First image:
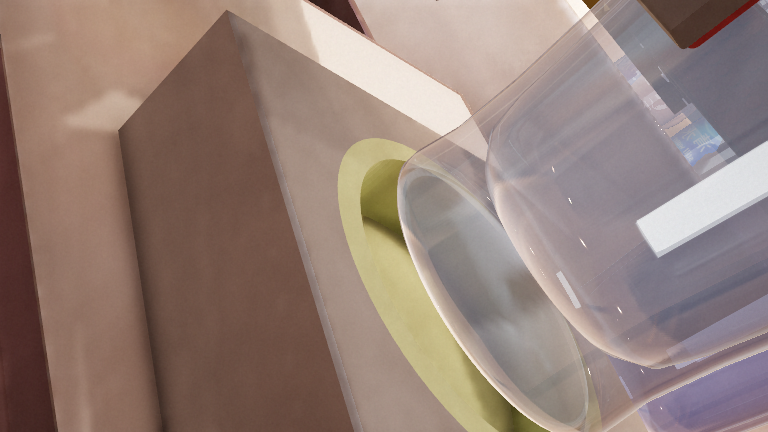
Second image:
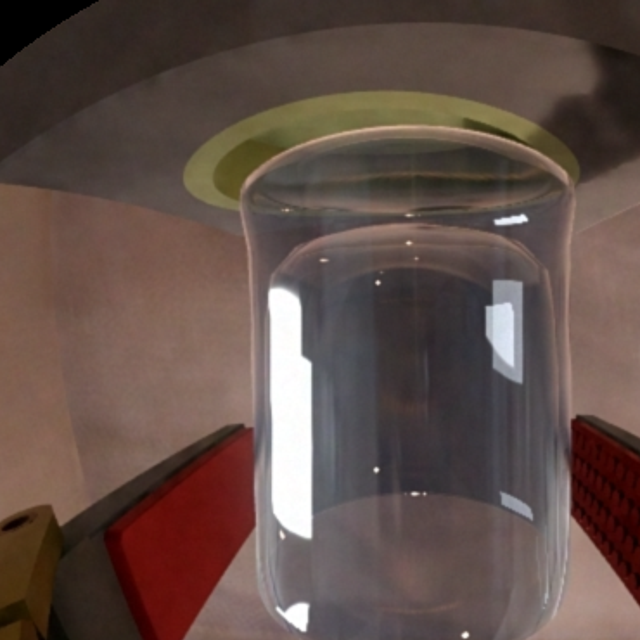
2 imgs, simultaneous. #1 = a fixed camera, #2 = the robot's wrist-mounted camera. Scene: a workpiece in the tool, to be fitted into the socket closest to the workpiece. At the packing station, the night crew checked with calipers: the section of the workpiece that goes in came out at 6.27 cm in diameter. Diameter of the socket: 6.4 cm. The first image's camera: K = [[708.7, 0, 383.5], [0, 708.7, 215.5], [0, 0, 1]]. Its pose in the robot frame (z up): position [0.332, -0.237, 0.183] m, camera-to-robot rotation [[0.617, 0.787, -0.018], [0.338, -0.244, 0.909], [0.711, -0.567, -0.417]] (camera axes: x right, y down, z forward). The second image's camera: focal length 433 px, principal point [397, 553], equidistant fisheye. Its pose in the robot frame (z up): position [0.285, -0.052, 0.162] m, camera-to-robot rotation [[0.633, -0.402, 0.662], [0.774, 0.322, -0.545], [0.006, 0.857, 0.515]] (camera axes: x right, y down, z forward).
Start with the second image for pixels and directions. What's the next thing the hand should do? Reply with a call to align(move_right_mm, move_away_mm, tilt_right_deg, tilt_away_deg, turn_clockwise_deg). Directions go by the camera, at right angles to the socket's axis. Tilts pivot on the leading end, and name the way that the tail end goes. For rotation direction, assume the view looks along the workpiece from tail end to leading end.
align(-5.0, 0.9, -1, 0, 0)
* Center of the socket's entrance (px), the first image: [480, 293]
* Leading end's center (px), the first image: [499, 291]
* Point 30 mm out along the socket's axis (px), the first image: [613, 203]
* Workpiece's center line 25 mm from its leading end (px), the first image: [608, 220]
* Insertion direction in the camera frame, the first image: [-0.71, 0.57, 0.42]
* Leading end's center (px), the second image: [407, 182]
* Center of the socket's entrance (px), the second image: [381, 176]
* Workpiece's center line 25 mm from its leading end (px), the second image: [410, 299]
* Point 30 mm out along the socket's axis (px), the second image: [382, 315]
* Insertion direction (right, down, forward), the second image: [-0.01, -0.86, -0.51]
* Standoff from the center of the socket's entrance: 2 mm
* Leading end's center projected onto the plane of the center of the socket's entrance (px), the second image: [407, 175]
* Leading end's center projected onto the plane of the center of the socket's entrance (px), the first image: [493, 296]
